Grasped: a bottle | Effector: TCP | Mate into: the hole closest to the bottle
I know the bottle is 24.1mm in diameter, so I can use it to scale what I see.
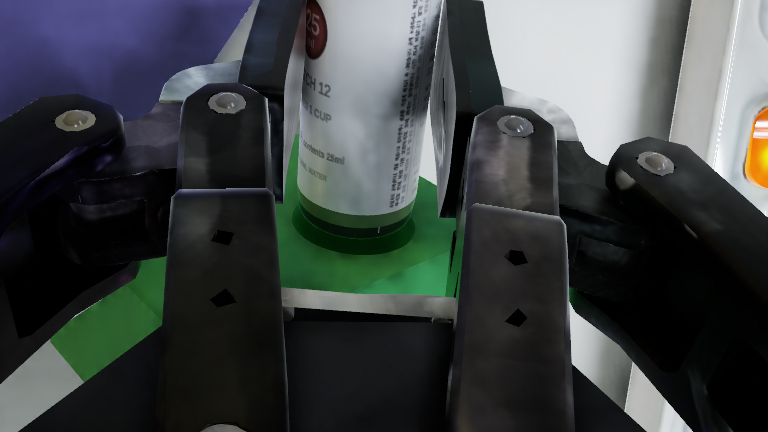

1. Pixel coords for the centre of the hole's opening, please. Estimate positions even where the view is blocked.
(353, 221)

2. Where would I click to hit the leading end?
(354, 213)

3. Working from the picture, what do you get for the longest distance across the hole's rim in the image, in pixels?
124 px

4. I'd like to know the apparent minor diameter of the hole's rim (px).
62 px

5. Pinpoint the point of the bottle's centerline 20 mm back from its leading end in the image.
(362, 125)

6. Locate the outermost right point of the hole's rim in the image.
(415, 228)

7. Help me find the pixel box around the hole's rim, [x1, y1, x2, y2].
[291, 191, 415, 255]

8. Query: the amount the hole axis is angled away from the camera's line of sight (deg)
60.1°

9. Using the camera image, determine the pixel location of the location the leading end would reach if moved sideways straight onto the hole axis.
(354, 214)

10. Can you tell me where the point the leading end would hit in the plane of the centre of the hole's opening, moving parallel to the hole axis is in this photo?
(353, 220)

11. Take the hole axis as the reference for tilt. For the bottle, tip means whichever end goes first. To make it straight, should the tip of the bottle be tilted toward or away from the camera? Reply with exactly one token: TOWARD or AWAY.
TOWARD

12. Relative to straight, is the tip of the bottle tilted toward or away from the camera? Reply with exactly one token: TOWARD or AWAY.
AWAY

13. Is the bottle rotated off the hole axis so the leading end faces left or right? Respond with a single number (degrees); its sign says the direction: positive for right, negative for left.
+1.2

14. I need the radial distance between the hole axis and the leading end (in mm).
0.6 mm
